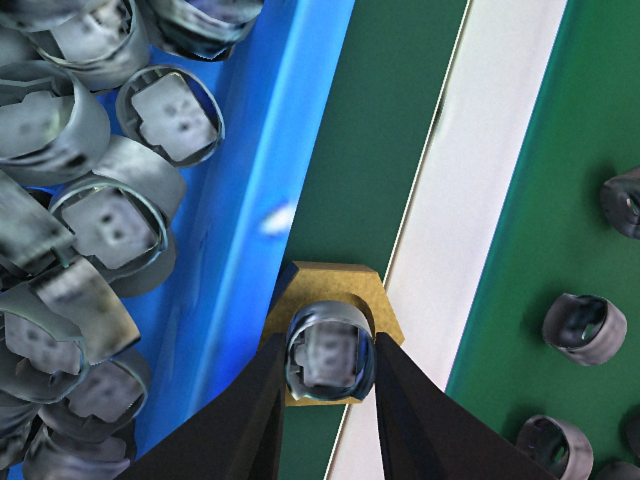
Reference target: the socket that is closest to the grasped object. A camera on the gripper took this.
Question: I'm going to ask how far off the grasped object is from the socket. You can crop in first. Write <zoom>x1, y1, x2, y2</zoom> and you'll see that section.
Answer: <zoom>190, 230, 430, 470</zoom>
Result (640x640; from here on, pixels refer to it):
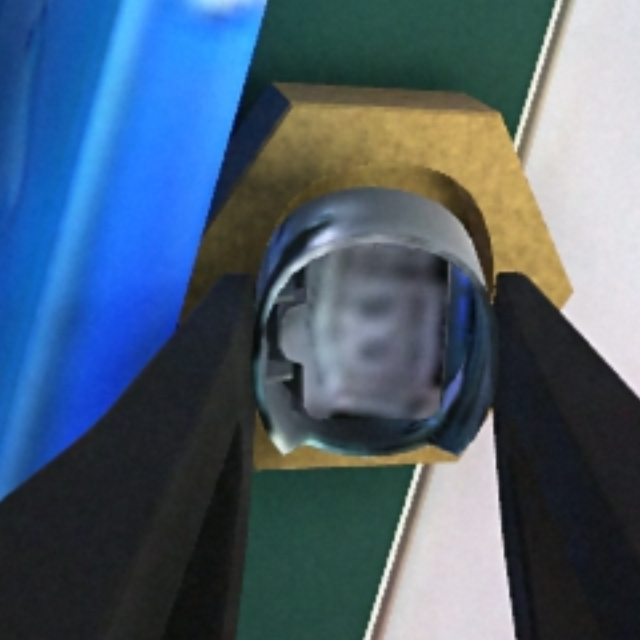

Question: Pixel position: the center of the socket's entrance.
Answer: (379,292)

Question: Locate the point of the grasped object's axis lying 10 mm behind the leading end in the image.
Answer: (374,350)

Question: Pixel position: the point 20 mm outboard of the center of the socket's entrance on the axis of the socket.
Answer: (431,362)

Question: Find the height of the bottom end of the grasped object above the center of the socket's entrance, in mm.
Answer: 12

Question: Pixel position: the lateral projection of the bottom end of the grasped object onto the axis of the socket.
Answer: (407,330)

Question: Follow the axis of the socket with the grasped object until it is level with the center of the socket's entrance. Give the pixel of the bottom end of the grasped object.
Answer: (343,267)

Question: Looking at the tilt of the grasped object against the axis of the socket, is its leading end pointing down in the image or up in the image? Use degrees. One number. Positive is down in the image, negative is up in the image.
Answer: -5

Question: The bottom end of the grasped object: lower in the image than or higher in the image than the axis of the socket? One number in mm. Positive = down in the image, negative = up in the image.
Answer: -4

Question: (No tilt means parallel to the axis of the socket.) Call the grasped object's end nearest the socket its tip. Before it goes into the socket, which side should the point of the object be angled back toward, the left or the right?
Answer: It should be angled back toward the left.

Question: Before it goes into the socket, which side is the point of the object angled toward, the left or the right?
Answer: It's angled toward the right.

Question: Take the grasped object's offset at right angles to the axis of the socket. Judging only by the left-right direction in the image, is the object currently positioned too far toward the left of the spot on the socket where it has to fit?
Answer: Yes

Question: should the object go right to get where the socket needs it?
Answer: yes
